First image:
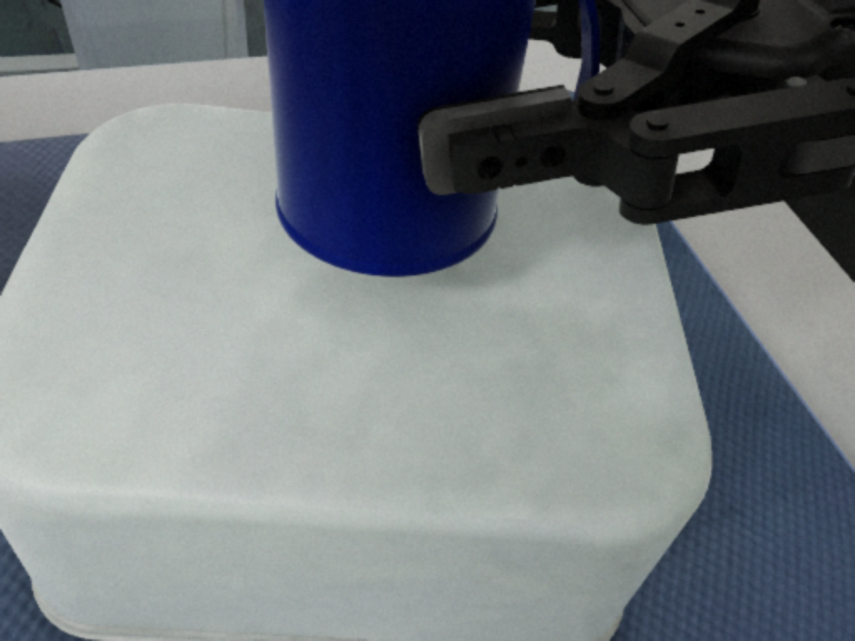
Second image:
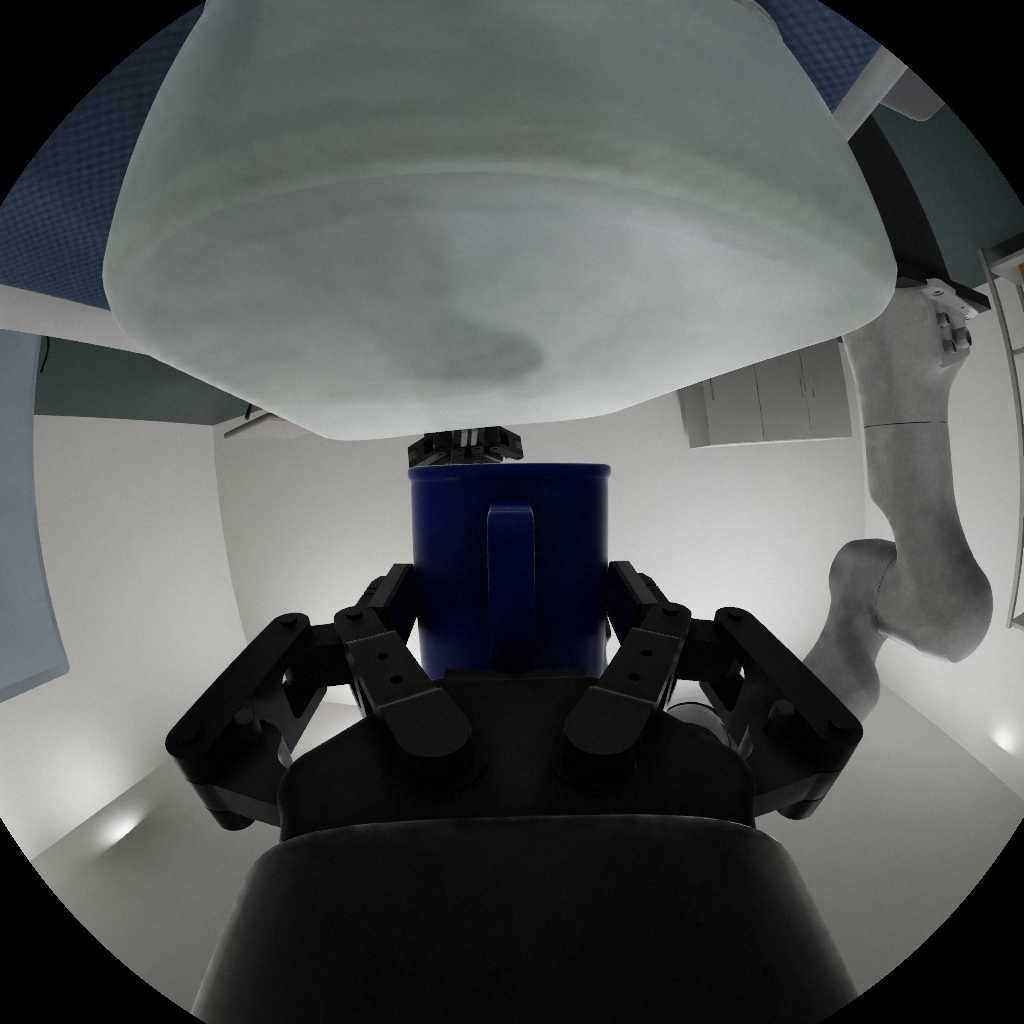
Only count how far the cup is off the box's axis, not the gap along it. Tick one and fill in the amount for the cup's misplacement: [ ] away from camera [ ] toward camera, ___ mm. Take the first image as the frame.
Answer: Away from camera, 3 mm
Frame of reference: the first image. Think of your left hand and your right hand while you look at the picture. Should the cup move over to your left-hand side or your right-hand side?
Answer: It should move over to the left-hand side.
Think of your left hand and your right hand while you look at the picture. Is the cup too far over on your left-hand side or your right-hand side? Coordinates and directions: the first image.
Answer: It's too far over on the right-hand side.
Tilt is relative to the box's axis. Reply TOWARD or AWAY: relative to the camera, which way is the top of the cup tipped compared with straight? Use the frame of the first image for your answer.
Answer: AWAY
